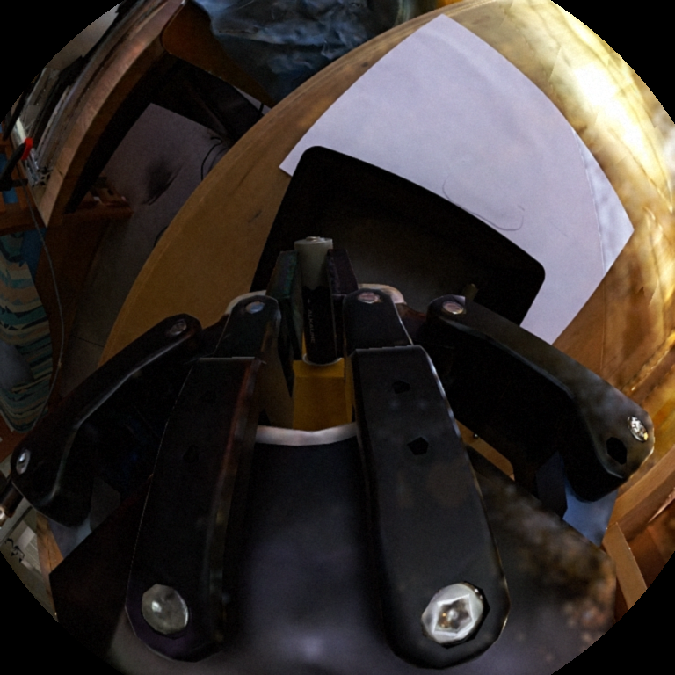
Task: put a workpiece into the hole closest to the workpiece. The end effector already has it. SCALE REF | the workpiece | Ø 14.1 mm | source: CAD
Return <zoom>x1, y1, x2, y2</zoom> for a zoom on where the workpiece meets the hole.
<zoom>200, 230, 390, 420</zoom>
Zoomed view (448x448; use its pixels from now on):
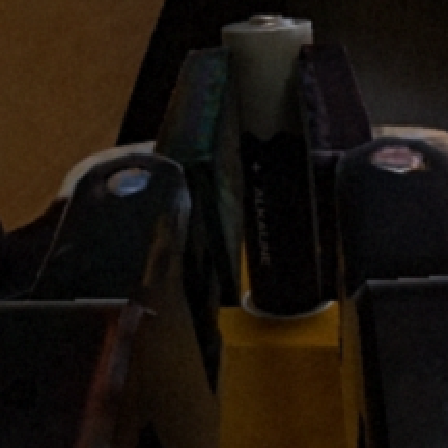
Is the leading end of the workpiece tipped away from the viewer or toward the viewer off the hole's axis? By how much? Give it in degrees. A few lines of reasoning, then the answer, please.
If it were straight, the workpiece would be seen about 65° from end-on
It's seen about 60° from end-on
Its rear end leans 65 - 60 = 5° toward the viewer, so its leading end points away from the viewer
=> 5° away
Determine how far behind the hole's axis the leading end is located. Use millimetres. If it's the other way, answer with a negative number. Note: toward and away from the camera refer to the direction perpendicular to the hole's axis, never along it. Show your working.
Leading end at (288, 296), hole at (288, 297)
Gap along the axis ≈ 2.6 mm
Pushed straight in, it lands at (289, 308)
Its miss has a component of 11.2 px toward the viewer
Scale that way ≈ 2.3 px/mm
Offset = 11.2 / 2.3 = 4.9 mm
=> -4.9
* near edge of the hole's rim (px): (290, 317)
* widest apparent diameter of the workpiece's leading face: 76 px
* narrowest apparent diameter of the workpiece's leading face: 38 px
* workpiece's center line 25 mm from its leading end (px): (277, 167)
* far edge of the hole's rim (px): (287, 280)
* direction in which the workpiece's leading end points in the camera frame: [0.05, 0.89, 0.45]
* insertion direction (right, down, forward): [0.05, 0.93, 0.37]
